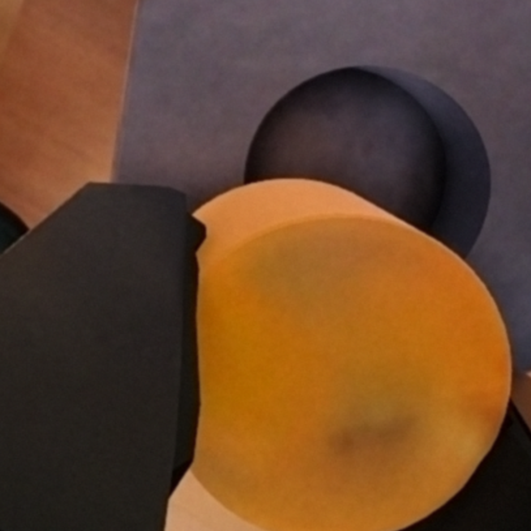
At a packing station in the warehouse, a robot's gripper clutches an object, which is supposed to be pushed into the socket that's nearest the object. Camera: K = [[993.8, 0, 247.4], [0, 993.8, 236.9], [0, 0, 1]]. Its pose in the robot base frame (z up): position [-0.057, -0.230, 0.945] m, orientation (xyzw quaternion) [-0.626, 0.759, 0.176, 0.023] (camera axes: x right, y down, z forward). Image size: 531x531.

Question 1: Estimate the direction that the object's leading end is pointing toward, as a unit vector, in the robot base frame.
[0.02, 0.38, -0.92]

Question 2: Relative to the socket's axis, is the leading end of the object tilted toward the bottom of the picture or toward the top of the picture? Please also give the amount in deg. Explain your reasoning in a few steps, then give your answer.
Leading end at [287, 304]
20 mm back along its center line: [330, 365]
If it were straight, that would be at [331, 360]
The difference has a component of 4.3 px toward the bottom of the picture
At about 12.05 px/mm, that's 4.3 / 12.05 = 0.4 mm
Its back end leans asin(0.4 / 20) = 1° that way, so its leading end points toward the top of the picture
Answer: Up, 1°

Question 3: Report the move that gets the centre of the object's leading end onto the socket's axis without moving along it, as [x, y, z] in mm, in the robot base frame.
[7.9, -11.9, -5.1]

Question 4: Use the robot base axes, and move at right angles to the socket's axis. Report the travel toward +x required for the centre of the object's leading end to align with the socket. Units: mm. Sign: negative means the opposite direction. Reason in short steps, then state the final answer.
Move to the right ≈ 11.0 mm, along [-0.22, -0.90, -0.38]
Move toward the bottom of the picture ≈ -10.5 mm, along [-0.98, 0.20, 0.08]
x: 11.0 × -0.22 + -10.5 × -0.98 = 7.9 mm
Answer: +7.9

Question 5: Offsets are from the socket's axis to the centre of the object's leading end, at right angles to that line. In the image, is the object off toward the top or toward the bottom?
Bottom

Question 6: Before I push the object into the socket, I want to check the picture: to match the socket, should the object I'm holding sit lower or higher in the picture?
higher

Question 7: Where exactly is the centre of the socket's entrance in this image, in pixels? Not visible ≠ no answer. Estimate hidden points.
[369, 187]

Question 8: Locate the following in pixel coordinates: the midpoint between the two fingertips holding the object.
[277, 361]

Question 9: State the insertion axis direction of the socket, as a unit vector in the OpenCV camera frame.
[-0.14, -0.16, 0.98]

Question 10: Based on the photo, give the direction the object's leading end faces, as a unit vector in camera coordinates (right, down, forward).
[-0.13, -0.18, 0.98]

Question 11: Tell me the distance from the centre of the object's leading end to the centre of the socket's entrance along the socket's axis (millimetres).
10.9 mm

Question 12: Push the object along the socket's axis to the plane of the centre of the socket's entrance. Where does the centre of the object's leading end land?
[270, 282]

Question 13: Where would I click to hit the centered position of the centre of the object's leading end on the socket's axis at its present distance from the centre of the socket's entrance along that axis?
[396, 198]
